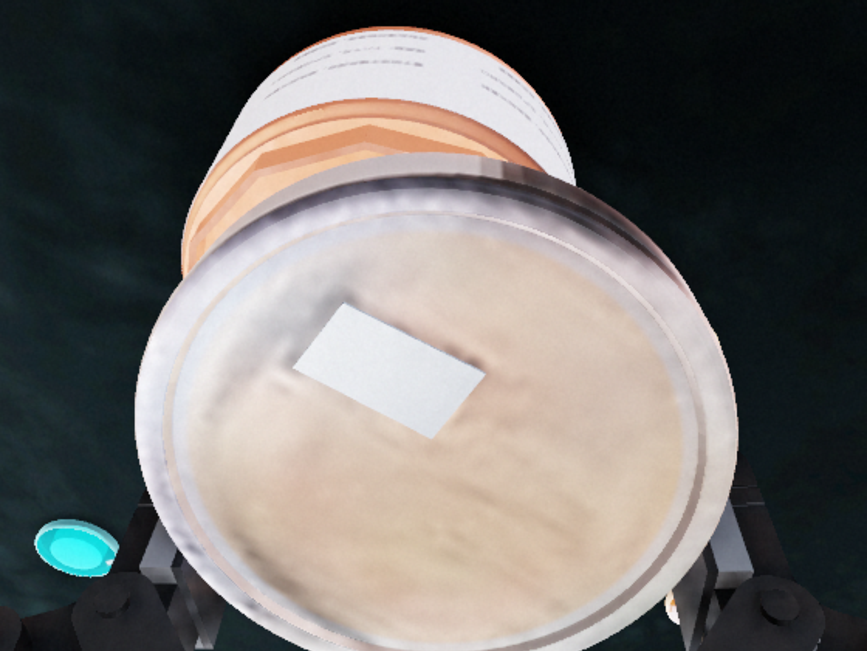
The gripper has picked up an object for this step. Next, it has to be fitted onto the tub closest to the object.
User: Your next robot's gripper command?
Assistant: Tilt the object's rear end 11.3° to the far side, pivoting on its leading end. Shift the object 11.3 mm left and 11.4 mm to the far side. Then slide it straight on.

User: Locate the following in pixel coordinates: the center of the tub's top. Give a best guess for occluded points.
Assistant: (380, 329)

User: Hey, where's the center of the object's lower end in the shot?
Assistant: (434, 431)

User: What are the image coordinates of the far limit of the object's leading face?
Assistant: (406, 630)

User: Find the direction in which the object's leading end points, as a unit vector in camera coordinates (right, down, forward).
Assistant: [0.05, -0.48, 0.87]

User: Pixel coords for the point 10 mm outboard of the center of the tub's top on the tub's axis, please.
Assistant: (375, 361)

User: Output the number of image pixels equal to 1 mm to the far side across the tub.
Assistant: 4.0

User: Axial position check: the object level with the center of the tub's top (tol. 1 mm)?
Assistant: No

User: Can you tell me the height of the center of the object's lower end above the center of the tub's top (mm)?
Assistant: 38.4 mm

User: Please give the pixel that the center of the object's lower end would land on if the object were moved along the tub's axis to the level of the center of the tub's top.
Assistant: (443, 289)
